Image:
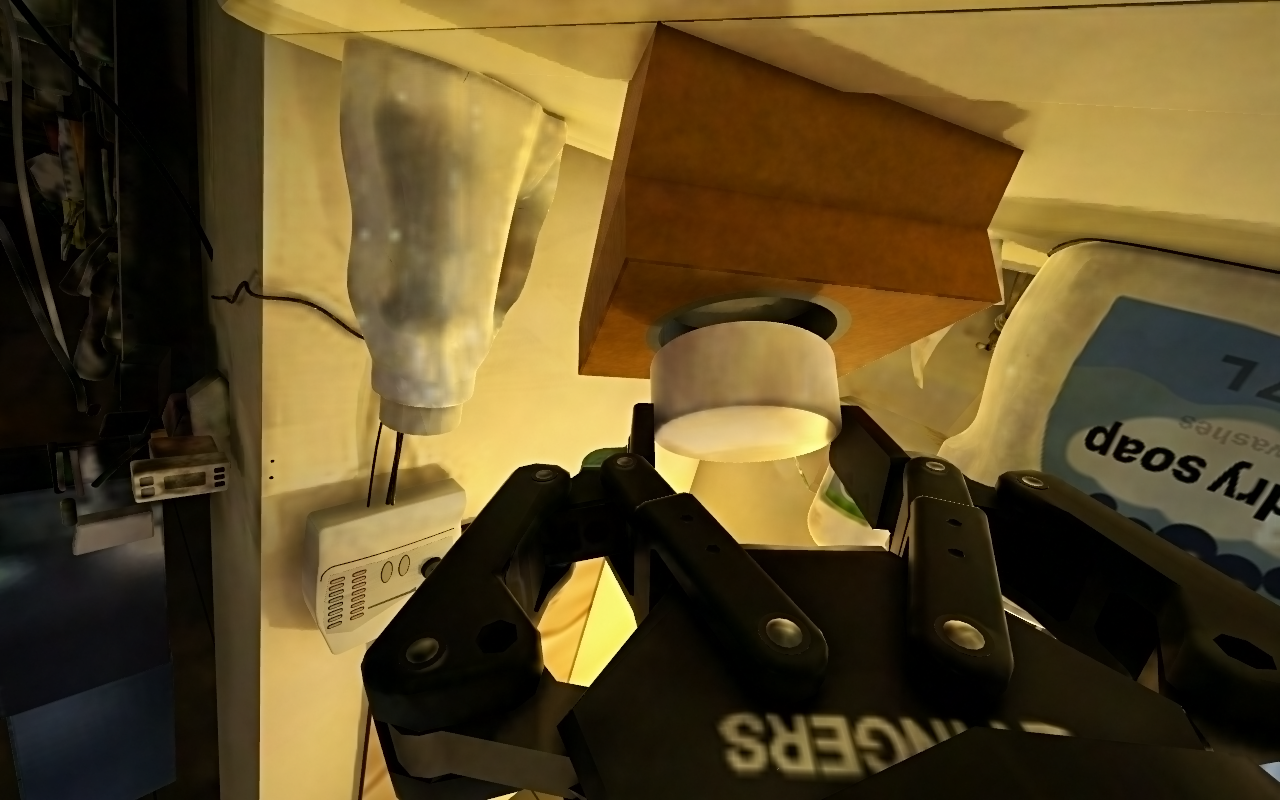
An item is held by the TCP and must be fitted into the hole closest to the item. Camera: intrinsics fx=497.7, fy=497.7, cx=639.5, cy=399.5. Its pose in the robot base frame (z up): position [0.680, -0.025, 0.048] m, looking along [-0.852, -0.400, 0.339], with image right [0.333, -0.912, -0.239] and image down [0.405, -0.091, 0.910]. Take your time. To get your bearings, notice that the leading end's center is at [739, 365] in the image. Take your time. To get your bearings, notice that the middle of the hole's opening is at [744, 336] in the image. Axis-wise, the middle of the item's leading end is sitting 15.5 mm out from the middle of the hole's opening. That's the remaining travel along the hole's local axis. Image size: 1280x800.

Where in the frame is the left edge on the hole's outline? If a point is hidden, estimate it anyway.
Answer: [659, 343]

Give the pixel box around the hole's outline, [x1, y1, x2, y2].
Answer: [658, 297, 836, 363]

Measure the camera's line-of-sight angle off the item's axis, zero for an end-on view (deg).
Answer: 63.7 degrees

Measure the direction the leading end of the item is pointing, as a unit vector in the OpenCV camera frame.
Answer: [0.02, -0.92, 0.39]

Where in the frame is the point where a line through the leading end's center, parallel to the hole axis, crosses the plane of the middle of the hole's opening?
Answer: [736, 324]

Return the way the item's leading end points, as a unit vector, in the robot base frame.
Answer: [-0.69, -0.09, -0.71]

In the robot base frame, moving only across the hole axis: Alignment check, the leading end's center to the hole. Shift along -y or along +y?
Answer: -y

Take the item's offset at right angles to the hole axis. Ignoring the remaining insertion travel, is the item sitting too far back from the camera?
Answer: No.

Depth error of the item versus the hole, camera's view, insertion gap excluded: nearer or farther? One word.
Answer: nearer

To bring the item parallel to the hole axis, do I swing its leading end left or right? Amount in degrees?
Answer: left, 0.4 degrees

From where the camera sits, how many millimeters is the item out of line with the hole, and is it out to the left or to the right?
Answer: 2.7 mm, to the left

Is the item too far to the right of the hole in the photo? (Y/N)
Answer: N

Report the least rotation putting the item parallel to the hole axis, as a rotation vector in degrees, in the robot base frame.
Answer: [4, -7, -3]

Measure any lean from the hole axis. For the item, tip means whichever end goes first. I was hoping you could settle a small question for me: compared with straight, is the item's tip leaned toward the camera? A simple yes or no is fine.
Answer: No
